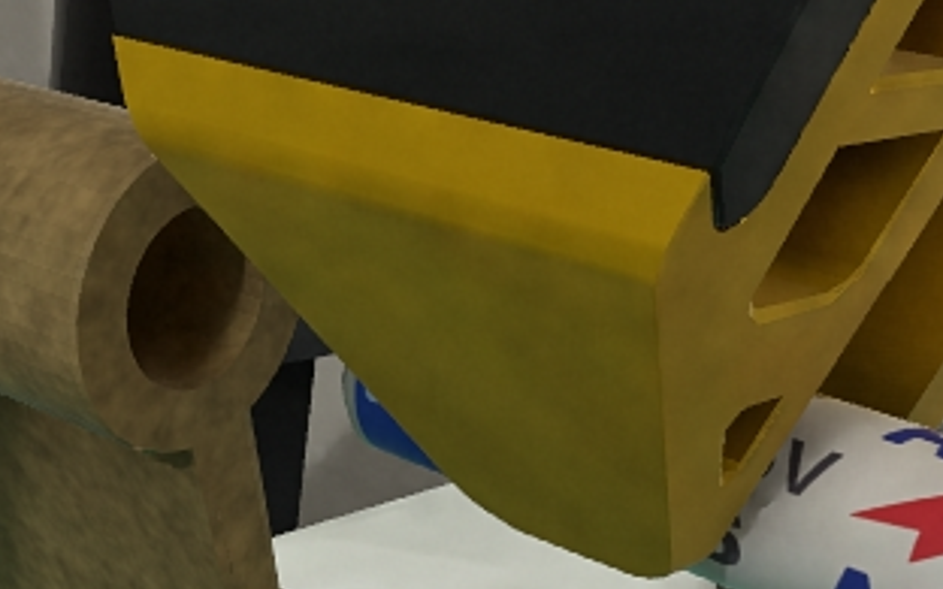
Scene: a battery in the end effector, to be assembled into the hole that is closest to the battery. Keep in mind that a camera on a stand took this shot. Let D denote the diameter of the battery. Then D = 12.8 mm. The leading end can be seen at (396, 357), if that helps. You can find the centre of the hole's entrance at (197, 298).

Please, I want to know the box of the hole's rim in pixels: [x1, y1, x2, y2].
[127, 203, 263, 390]

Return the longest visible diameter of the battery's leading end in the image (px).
183

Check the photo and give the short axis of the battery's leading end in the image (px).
109

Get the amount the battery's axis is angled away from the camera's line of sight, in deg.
53.3

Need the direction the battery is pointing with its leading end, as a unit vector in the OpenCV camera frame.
[-0.71, -0.32, 0.63]

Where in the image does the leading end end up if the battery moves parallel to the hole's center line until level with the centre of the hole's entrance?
(165, 281)

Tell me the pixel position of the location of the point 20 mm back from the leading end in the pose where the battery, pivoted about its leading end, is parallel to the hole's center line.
(637, 437)

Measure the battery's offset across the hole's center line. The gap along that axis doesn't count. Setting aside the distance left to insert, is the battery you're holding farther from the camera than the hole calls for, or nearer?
Nearer

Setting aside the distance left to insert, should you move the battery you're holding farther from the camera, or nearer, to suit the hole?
Farther

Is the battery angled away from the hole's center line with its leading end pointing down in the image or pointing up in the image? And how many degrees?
1.1° up

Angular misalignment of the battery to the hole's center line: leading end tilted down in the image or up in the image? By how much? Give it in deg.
1.1° up
